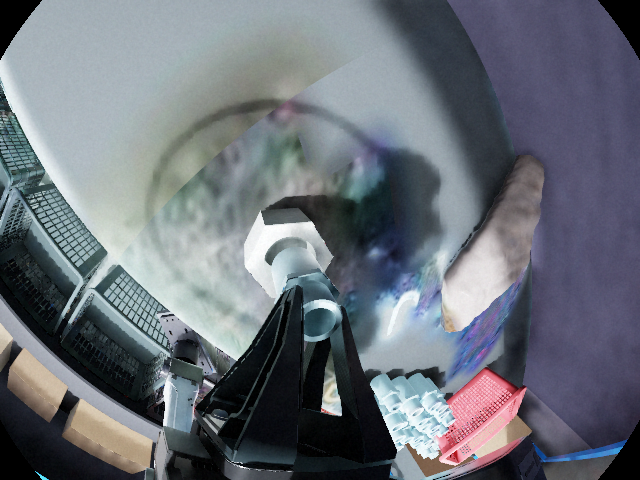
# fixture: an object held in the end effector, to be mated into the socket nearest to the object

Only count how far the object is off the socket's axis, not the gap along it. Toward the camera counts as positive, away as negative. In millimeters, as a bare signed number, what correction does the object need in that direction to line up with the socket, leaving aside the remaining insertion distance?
4.7
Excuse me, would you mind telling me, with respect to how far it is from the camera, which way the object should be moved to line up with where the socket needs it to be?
Nearer the camera
